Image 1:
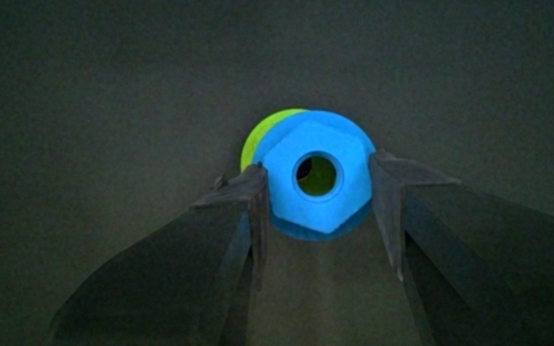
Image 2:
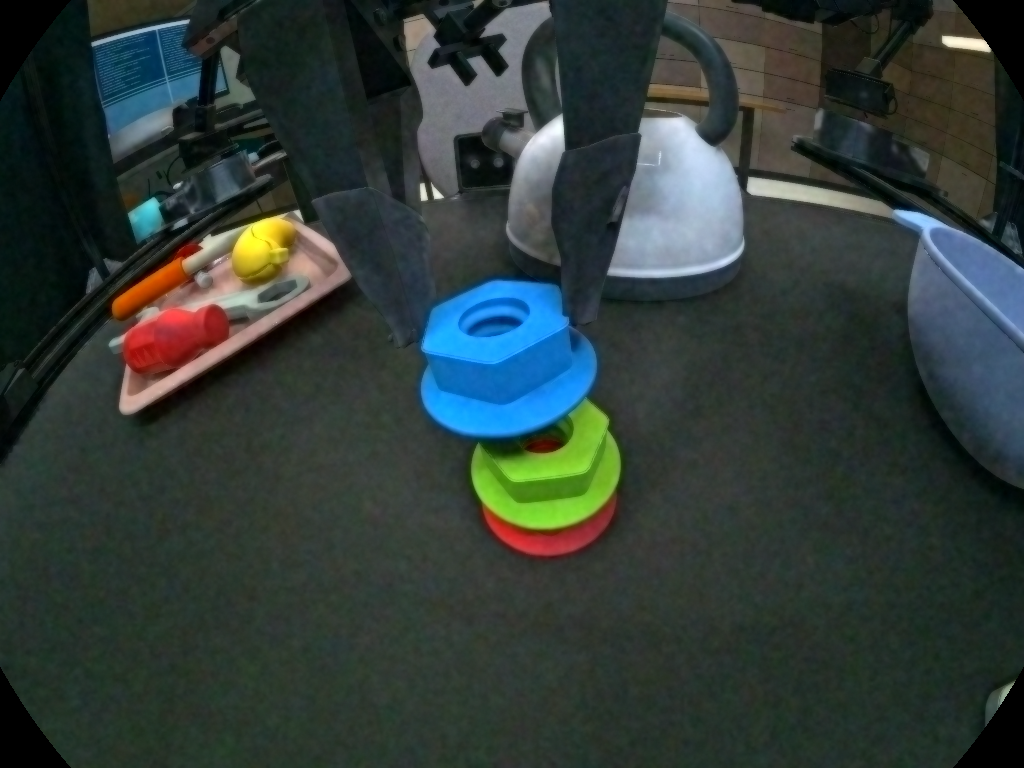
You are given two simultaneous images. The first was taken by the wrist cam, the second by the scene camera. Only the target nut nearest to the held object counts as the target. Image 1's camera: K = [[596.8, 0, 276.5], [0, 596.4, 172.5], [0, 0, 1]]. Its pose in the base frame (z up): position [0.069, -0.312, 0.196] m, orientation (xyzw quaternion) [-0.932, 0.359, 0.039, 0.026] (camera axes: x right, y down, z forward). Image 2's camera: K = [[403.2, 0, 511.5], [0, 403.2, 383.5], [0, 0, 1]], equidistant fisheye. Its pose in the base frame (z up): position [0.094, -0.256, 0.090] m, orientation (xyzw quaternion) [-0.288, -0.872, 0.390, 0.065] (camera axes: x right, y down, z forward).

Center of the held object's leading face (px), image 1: x=315, y=175
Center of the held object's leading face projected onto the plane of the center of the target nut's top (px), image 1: x=316, y=176
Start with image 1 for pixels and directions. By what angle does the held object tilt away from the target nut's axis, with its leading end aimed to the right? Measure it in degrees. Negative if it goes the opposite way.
-4
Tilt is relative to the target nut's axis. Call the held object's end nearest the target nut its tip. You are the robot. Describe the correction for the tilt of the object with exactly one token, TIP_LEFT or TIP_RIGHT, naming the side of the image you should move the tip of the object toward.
TIP_RIGHT
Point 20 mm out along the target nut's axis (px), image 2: x=535, y=351
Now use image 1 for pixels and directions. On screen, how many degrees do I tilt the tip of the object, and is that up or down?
2°, down
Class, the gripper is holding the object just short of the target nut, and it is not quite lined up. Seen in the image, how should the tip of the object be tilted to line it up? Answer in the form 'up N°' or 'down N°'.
down 2°
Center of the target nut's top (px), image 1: x=293, y=163
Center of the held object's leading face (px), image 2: x=507, y=372
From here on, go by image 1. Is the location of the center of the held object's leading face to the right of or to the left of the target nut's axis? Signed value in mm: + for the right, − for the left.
6.3
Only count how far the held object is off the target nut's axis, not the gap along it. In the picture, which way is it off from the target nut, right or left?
right
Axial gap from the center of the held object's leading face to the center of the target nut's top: 11.6 mm
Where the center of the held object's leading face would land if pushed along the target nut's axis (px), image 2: x=514, y=413
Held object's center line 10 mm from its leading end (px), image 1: x=317, y=176
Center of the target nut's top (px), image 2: x=542, y=427
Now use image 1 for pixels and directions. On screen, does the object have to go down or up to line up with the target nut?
Up
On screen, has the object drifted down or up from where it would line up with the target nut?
Down
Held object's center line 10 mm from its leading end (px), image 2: x=497, y=330
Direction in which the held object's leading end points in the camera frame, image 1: [0.01, -0.02, 1.00]
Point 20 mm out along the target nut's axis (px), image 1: x=288, y=160
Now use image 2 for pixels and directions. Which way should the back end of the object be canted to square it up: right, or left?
It should be canted right.
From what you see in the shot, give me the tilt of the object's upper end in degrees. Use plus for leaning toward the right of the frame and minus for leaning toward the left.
-4°
